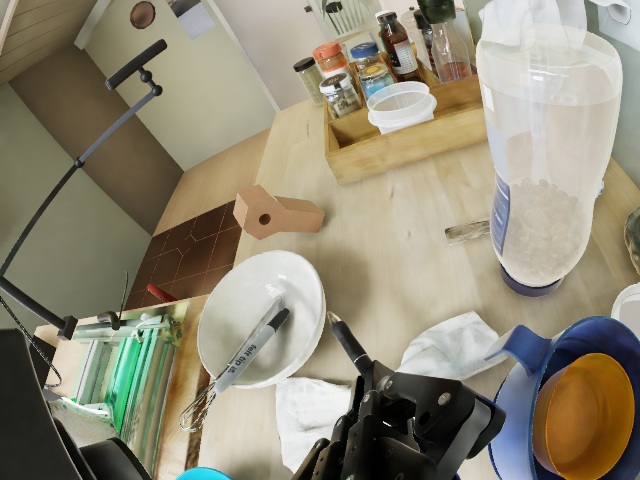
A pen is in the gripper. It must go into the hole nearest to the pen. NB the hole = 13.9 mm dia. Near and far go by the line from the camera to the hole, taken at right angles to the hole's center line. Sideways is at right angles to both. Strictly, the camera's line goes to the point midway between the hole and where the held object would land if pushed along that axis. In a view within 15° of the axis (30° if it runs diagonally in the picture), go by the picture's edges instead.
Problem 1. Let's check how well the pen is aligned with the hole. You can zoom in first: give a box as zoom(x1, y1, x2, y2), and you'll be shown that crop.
zoom(160, 180, 380, 400)
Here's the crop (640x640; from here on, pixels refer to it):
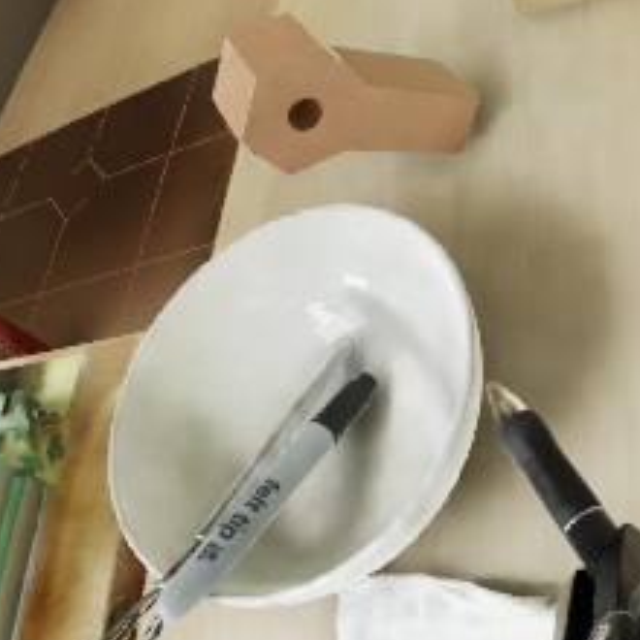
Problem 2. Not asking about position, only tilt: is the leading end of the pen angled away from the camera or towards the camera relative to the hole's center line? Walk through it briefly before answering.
If it were straight, the pen would be seen about 55° from end-on
It's seen about 58° from end-on
Its back end leans 58 - 55 = 3° away from the camera, so its leading end points towards the camera
=> Towards
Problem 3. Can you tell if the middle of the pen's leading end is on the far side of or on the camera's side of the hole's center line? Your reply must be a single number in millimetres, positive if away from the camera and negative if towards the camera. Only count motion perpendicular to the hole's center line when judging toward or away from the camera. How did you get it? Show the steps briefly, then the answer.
Leading end at (490, 384), hole at (305, 114)
Gap along the axis ≈ 146.7 mm
Pushed straight in, it lands at (293, 129)
Its miss has a component of 4.6 px away from the camera
Scale that way ≈ 2.2 px/mm
Offset = 4.6 / 2.2 = 2.1 mm
=> 2.1
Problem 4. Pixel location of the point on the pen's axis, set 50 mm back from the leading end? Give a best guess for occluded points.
(592, 534)
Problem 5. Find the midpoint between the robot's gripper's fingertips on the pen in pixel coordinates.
(629, 575)
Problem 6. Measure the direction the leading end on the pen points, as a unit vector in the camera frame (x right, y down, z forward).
[-0.45, -0.56, 0.70]
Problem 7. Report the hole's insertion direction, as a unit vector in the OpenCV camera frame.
[-0.49, -0.48, 0.73]
